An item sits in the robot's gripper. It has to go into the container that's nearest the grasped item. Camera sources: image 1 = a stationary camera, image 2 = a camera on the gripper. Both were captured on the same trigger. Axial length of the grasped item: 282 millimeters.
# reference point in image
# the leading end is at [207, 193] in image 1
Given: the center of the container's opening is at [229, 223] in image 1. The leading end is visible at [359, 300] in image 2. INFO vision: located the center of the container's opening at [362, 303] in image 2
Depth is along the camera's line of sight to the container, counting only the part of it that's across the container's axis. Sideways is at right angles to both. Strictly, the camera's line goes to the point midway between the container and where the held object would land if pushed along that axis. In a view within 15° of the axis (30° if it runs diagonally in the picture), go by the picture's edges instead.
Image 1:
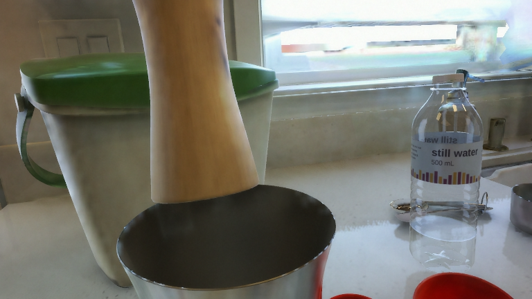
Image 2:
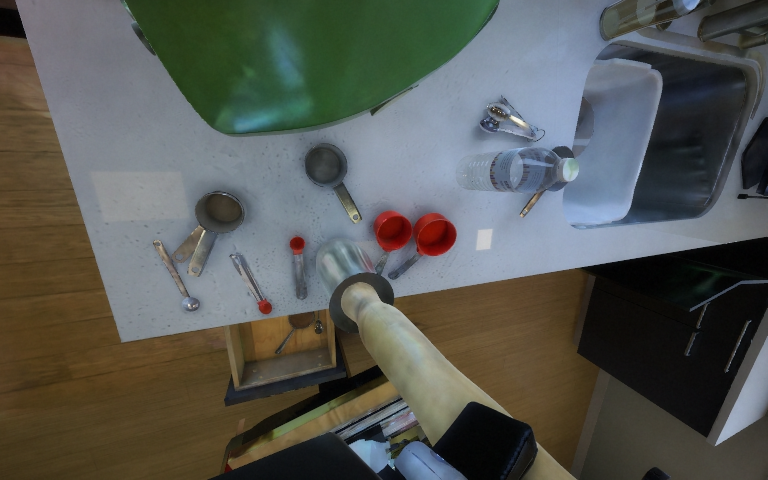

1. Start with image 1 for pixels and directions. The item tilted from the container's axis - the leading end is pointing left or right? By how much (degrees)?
3° right
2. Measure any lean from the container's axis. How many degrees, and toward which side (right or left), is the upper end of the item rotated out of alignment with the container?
3° to the left
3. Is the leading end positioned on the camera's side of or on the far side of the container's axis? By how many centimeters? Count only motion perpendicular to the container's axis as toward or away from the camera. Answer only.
0.94 cm to the far side
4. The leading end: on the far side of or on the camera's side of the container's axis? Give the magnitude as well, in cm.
0.94 cm to the far side
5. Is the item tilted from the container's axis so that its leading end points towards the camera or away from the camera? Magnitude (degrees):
14° towards
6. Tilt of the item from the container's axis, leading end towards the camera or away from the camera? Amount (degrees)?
14° towards
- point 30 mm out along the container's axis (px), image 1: [223, 147]
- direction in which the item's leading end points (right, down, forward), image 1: [0.15, 0.99, 0.02]
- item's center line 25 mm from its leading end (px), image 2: [364, 306]
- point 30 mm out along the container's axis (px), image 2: [369, 317]
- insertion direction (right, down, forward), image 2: [-0.33, -0.26, 0.91]
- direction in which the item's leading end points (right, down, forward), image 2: [-0.29, -0.02, 0.96]
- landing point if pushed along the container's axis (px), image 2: [357, 296]
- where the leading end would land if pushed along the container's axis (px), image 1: [209, 214]
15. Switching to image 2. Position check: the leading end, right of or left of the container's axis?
left
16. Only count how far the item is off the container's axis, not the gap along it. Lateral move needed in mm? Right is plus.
1.8 mm
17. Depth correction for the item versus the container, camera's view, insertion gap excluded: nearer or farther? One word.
farther
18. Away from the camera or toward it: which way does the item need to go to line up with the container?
away
